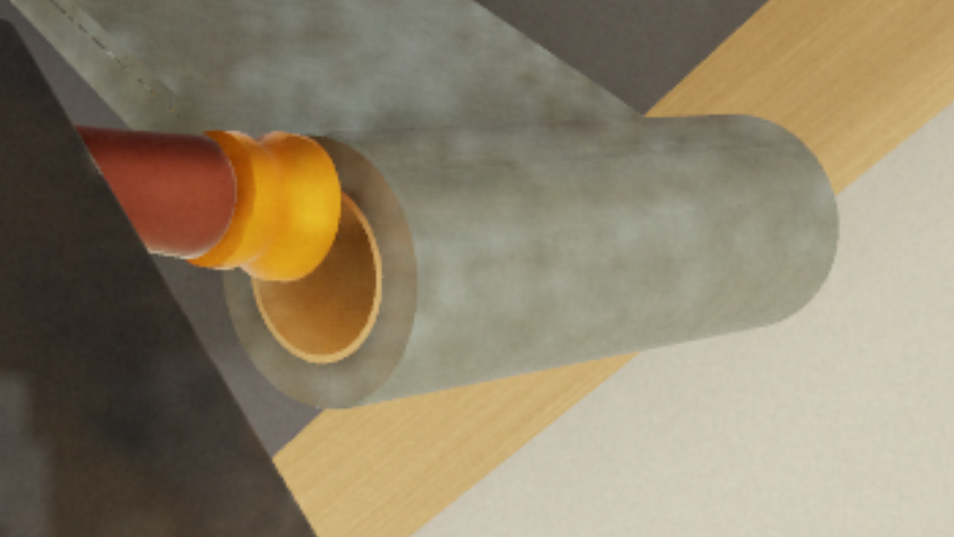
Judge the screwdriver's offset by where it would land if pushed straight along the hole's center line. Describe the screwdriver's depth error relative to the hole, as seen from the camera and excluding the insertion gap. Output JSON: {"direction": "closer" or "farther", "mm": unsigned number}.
{"direction": "closer", "mm": 0.8}
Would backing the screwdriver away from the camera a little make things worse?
No
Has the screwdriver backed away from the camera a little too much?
No
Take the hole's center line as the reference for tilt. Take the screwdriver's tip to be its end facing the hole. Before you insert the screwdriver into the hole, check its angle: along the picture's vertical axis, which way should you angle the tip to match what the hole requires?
Up
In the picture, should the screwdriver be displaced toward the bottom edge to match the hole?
Yes
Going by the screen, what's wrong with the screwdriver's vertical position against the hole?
It's high
